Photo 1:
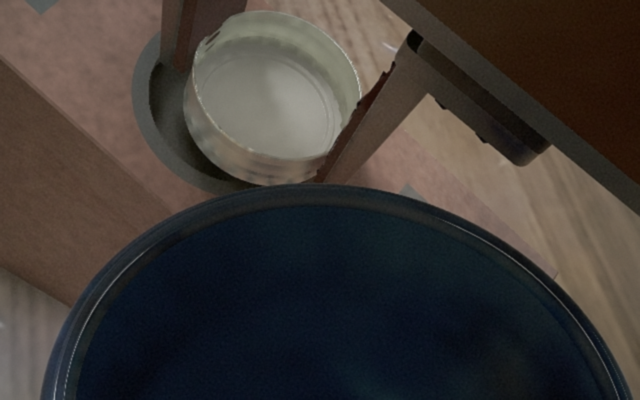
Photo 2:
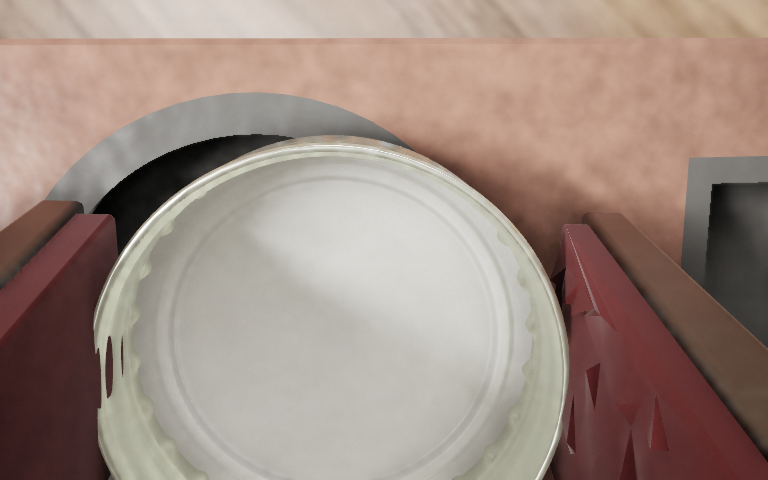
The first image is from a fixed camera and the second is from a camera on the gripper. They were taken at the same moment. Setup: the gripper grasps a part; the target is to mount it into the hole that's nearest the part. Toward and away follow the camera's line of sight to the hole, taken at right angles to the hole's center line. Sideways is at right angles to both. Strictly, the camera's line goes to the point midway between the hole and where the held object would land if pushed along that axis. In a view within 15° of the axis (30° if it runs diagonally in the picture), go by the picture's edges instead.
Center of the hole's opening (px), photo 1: (232, 103)
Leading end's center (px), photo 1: (263, 114)
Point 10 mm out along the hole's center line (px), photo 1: (246, 83)
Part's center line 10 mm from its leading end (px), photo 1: (275, 91)
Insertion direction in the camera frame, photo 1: [-0.38, 0.34, 0.86]
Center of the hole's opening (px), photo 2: (259, 337)
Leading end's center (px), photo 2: (334, 334)
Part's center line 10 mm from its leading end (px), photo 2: (331, 370)
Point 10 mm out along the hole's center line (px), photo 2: (260, 374)
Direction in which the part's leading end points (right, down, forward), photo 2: [-0.03, -0.20, 0.98]
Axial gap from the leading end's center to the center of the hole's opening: 3.6 mm
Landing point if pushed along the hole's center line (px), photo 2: (331, 322)
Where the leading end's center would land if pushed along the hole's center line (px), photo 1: (258, 120)
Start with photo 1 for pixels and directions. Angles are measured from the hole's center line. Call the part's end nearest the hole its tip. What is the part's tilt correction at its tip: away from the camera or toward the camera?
The tip needs 2° away from the camera.
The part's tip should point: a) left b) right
a
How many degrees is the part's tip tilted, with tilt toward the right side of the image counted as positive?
6°
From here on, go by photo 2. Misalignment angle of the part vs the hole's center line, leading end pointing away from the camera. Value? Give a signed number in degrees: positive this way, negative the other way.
2
